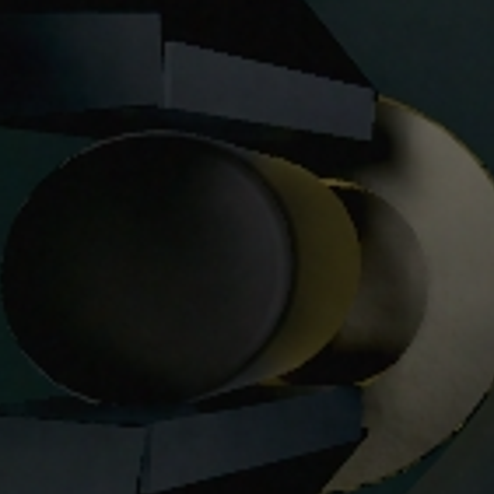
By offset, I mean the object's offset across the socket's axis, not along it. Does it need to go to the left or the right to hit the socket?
right
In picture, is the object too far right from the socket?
No
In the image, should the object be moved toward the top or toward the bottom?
Bottom
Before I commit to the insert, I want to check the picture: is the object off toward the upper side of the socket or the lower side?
It's off toward the upper side in the picture.
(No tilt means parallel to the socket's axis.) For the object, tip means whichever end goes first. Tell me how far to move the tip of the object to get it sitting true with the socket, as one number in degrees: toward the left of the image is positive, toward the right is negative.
5°
